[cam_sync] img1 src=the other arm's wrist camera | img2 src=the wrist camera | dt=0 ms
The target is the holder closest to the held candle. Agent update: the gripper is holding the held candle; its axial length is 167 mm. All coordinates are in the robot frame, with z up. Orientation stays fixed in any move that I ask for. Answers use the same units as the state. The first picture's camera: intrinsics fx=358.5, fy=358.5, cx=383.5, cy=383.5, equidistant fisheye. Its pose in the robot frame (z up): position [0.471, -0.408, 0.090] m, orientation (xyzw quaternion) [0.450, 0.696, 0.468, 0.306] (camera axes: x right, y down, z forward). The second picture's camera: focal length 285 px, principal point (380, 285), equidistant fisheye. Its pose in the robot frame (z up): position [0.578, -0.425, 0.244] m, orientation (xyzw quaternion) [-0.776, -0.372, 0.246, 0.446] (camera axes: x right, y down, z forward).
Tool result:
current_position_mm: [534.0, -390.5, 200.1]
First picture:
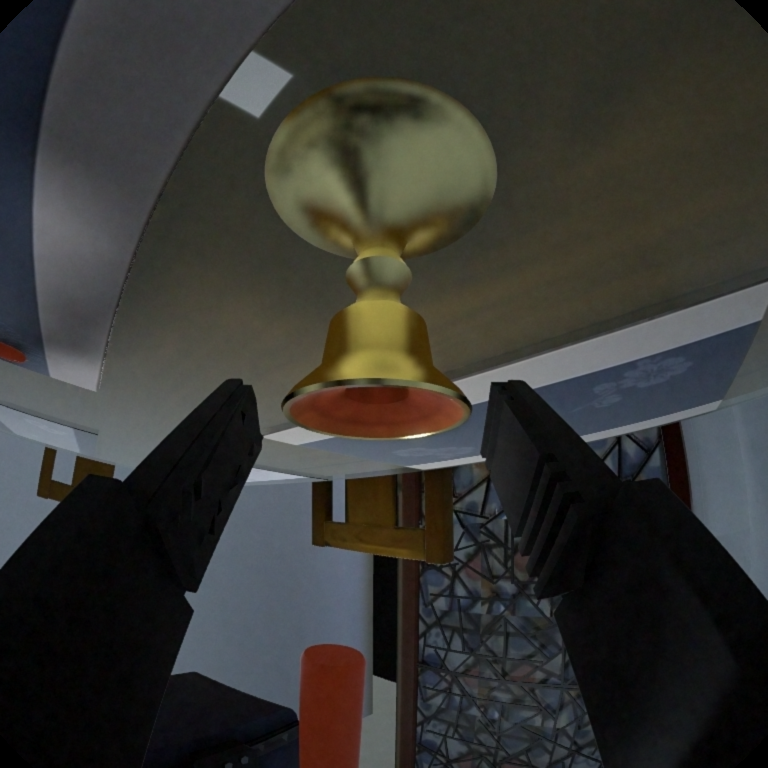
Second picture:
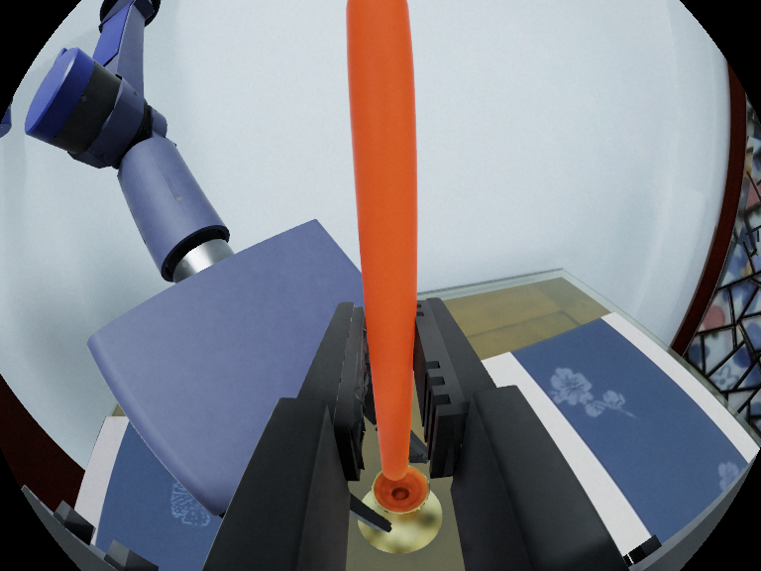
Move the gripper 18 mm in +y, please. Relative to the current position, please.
[0.0, 18.0, 0.0]
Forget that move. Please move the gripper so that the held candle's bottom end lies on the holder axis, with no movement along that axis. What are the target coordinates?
[530.7, -384.1, 200.1]
